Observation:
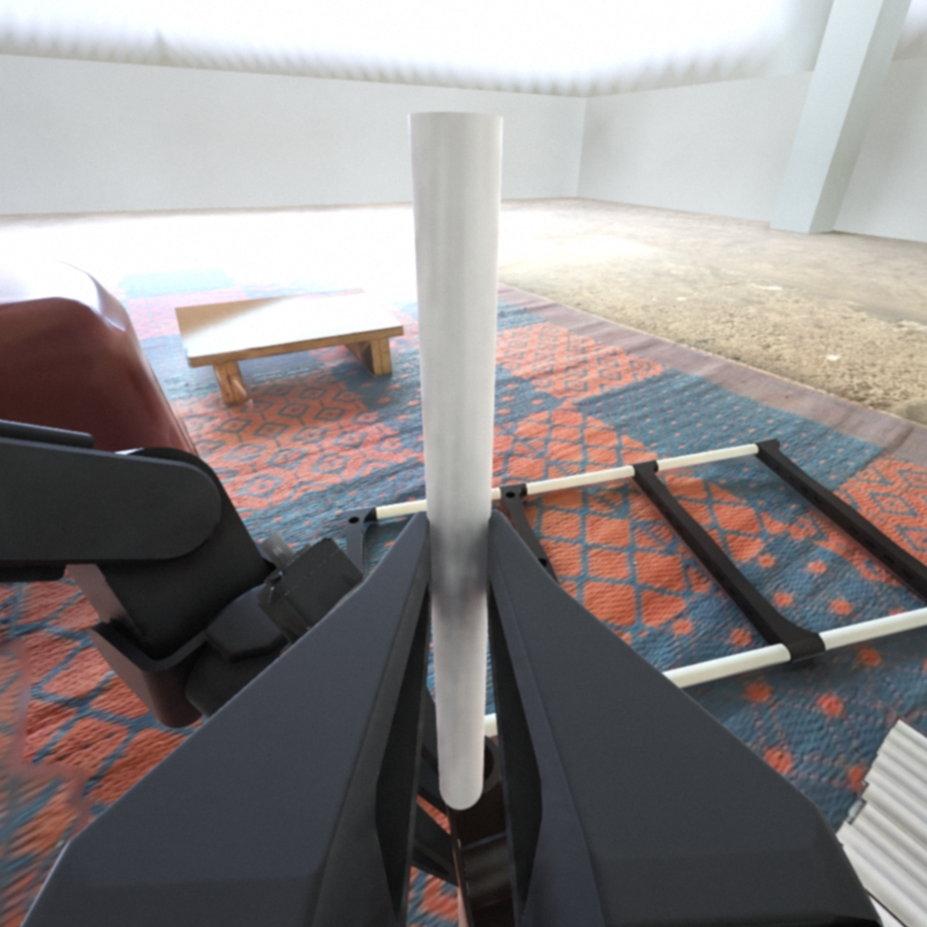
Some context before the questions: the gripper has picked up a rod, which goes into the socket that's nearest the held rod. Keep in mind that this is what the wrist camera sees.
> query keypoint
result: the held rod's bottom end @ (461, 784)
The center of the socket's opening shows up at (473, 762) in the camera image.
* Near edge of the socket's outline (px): (474, 785)
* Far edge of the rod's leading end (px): (461, 761)
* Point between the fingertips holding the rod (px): (459, 532)
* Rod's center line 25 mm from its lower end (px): (460, 738)
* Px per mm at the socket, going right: 3.0
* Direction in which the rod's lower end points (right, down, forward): [-0.02, 0.88, 0.47]
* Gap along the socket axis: 6.4 mm
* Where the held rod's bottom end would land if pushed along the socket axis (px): (461, 794)
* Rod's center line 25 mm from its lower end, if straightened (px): (460, 740)
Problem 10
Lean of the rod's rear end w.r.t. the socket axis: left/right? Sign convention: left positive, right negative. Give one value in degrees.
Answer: -0.3
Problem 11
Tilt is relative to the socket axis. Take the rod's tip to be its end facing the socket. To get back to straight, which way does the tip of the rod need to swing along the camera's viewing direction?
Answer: Away from the camera
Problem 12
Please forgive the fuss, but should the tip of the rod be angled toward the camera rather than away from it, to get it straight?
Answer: No
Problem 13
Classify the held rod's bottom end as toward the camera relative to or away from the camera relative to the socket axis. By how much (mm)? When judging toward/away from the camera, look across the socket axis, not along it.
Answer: 9.3 mm toward
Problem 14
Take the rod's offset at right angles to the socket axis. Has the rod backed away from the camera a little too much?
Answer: No
